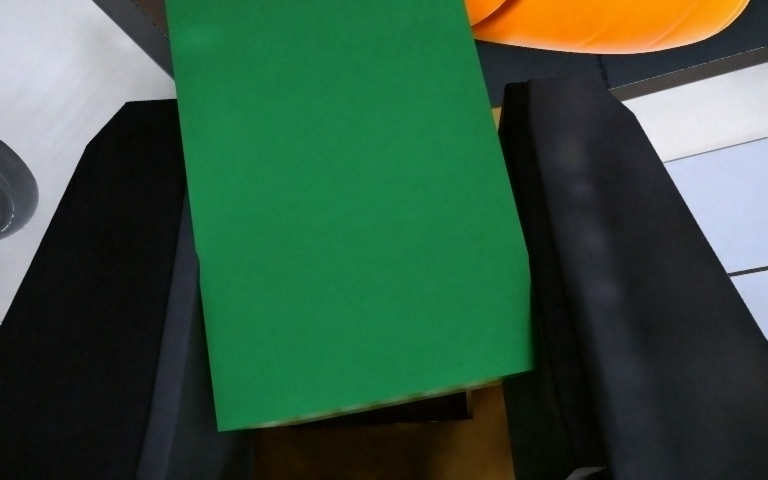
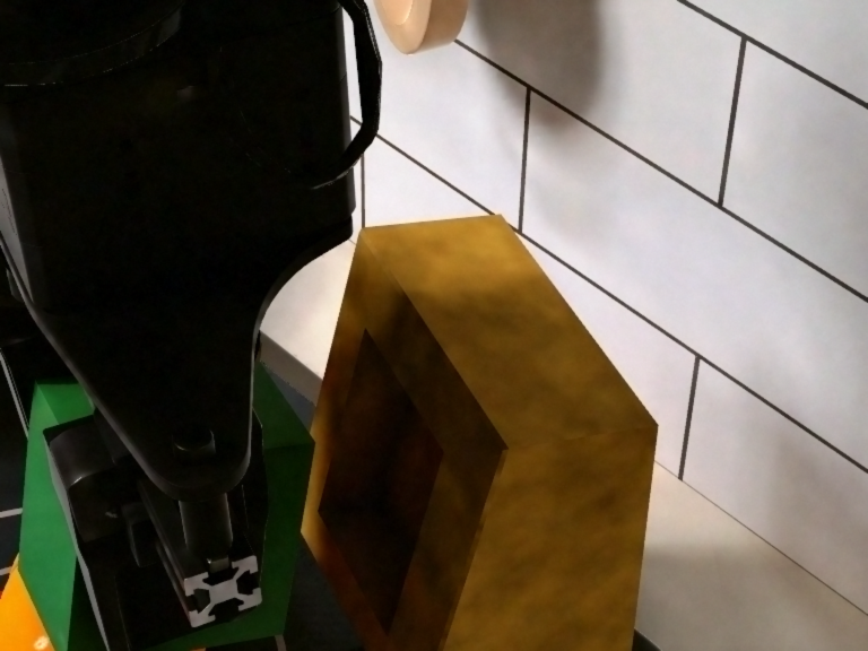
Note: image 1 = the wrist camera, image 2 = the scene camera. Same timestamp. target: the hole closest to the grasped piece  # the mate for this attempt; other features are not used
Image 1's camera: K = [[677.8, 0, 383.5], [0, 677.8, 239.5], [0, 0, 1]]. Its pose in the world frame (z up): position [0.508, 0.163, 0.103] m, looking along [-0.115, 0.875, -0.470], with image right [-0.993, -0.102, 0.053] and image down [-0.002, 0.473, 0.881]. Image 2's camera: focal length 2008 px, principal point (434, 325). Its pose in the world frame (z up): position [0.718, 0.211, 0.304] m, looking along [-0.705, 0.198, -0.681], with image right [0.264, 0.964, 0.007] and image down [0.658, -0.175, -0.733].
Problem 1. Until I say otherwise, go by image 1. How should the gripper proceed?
Roll the grasped piece 7.7° clockwise, as seen from its back end. Move the grasped piece 1.8 mm to the left. Then slide it straight in.

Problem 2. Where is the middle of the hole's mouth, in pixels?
(367, 288)

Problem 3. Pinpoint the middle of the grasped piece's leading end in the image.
(369, 262)

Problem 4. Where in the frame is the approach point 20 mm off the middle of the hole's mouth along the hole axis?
(355, 261)

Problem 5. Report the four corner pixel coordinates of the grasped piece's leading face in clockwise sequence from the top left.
(255, 151), (435, 117), (496, 385), (296, 424)

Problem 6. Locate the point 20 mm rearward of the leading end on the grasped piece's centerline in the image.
(358, 221)

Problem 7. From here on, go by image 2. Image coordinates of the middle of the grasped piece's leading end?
(268, 492)

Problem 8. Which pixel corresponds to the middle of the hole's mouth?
(376, 483)

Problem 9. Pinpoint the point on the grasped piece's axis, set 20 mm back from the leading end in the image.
(150, 509)

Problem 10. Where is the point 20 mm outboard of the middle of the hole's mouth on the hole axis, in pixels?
(265, 502)

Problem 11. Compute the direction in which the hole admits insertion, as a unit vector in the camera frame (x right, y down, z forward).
[0.88, -0.11, 0.46]

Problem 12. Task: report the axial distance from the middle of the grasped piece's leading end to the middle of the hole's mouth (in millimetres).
18.8

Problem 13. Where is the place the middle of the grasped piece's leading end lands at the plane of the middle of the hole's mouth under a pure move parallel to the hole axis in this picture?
(372, 476)

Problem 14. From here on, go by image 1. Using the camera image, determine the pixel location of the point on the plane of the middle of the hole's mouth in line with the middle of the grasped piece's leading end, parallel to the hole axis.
(378, 288)

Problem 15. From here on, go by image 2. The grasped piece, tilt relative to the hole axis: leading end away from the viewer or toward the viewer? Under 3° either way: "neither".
neither
